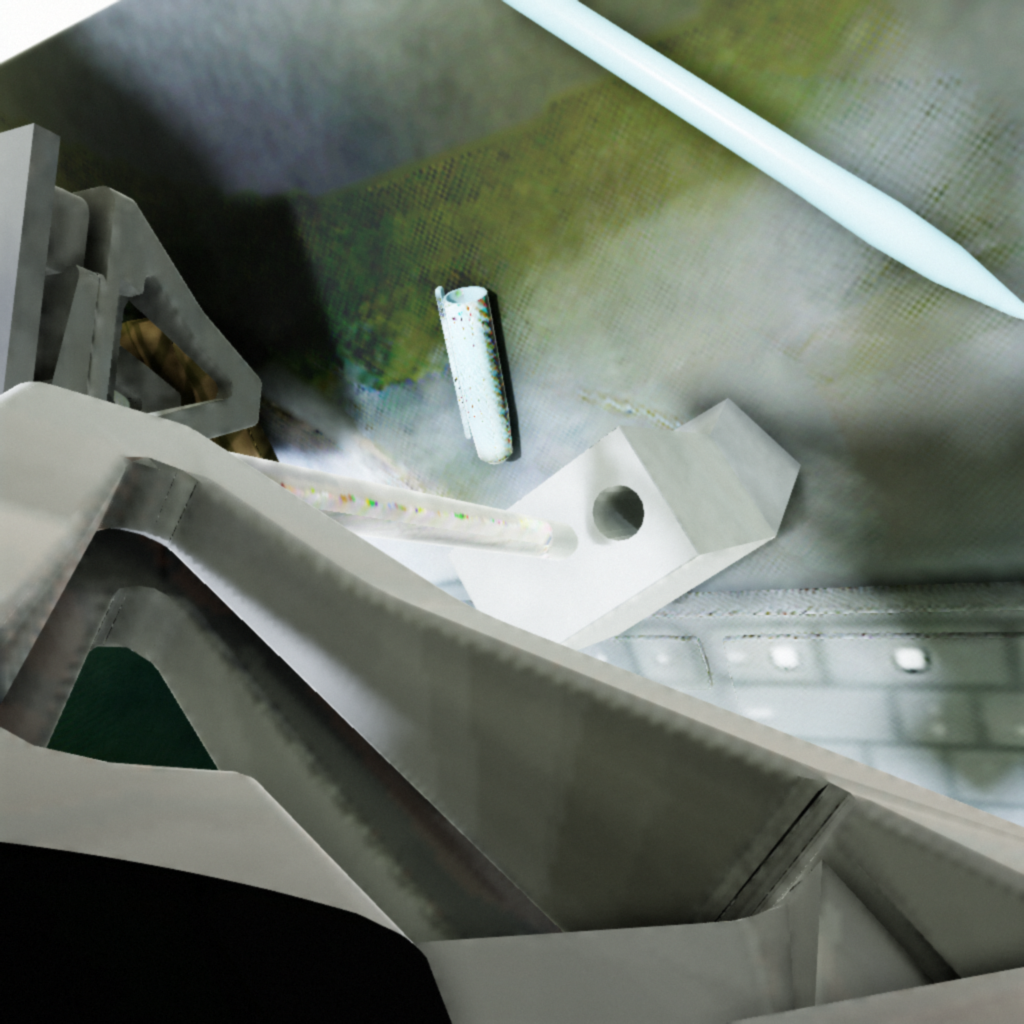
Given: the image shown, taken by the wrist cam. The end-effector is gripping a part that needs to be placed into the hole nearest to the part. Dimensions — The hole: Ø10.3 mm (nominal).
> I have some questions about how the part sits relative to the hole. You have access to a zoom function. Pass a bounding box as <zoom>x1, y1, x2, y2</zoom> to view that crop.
<zoom>470, 410, 690, 630</zoom>
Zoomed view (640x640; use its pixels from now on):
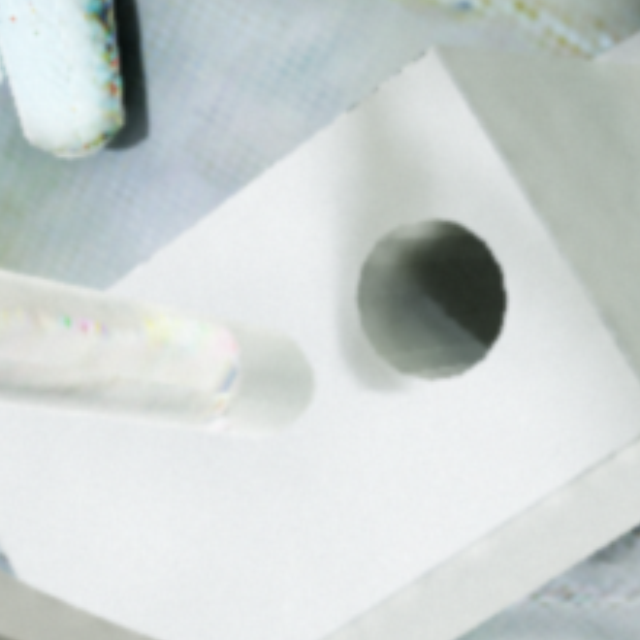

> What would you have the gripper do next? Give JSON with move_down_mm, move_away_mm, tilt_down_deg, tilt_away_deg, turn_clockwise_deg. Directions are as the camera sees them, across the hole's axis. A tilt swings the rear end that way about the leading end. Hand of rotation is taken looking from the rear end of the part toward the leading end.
{"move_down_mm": -4.1, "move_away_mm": -3.1, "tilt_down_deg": 8, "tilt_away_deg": 3, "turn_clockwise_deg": 0}

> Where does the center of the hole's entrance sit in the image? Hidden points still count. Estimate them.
[430, 299]

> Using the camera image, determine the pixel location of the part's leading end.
[280, 385]

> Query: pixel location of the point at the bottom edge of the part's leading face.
[283, 432]

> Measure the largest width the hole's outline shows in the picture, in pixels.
163 px

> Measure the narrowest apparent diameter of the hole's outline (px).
148 px

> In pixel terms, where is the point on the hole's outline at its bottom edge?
[441, 380]

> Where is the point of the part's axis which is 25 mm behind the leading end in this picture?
[79, 351]

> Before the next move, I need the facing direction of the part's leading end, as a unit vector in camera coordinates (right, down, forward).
[0.46, 0.10, 0.88]

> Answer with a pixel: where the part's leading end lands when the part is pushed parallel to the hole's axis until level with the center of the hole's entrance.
[394, 368]
